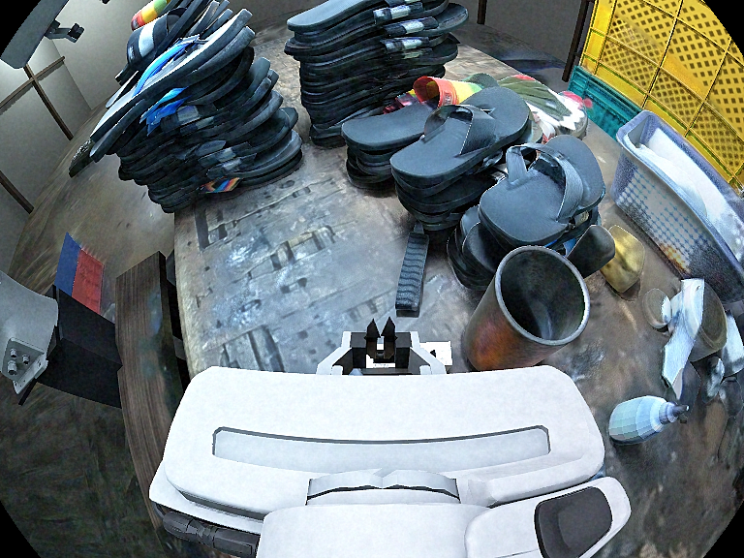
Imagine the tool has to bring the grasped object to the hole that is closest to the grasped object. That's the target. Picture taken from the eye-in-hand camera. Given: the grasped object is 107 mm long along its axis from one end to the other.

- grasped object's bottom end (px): (379, 356)
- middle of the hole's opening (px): (386, 356)
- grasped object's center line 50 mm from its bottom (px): (380, 343)
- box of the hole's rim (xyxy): [373, 349, 399, 363]
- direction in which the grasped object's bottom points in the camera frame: [0.02, 0.43, 0.90]
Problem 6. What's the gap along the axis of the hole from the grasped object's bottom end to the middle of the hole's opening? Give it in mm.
Can't tell exactly from nearly end-on: probably 0 to 25 mm. A look from the side would help.
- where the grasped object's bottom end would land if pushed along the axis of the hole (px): (380, 358)
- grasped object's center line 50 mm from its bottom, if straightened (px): (376, 339)
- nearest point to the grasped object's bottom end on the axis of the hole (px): (386, 354)
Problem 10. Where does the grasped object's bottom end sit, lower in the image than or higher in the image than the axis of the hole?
lower
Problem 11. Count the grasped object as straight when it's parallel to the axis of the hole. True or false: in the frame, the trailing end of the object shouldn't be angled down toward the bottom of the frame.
True
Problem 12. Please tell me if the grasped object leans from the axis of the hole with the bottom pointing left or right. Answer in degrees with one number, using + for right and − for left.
-3
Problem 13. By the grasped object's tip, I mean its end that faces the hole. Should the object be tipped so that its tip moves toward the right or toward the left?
Its tip should move toward the right.
